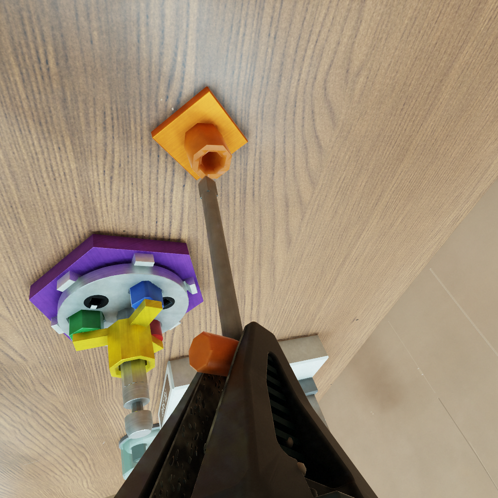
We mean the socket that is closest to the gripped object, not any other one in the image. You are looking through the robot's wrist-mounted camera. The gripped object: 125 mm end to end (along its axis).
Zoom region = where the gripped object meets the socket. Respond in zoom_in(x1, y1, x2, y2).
zoom_in(140, 120, 240, 220)
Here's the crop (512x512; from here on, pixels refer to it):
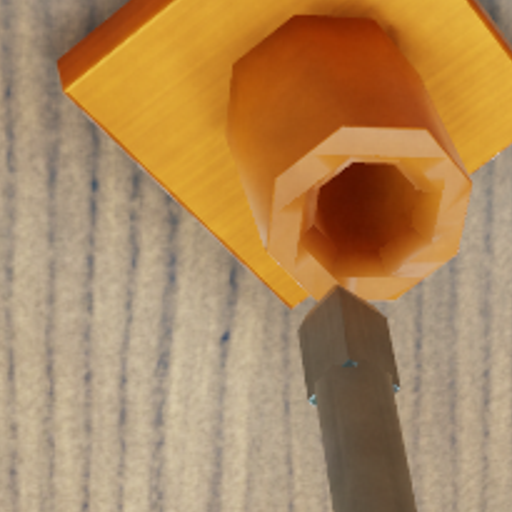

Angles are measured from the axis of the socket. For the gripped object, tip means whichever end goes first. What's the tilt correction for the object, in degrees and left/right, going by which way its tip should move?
7° left

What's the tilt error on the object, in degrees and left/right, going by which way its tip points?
7° right

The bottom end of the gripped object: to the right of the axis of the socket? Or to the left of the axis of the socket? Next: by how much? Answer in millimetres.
7.8 mm left

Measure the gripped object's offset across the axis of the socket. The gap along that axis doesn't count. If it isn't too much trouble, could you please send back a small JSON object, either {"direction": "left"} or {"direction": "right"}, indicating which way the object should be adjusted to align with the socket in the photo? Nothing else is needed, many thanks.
{"direction": "right"}
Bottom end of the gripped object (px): [339, 310]
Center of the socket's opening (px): [370, 218]
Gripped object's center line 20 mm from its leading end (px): [358, 418]
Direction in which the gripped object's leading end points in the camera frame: [-0.19, -0.75, 0.63]
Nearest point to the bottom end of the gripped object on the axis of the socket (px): [400, 290]
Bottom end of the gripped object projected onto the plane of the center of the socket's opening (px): [311, 236]
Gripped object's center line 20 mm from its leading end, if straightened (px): [379, 413]
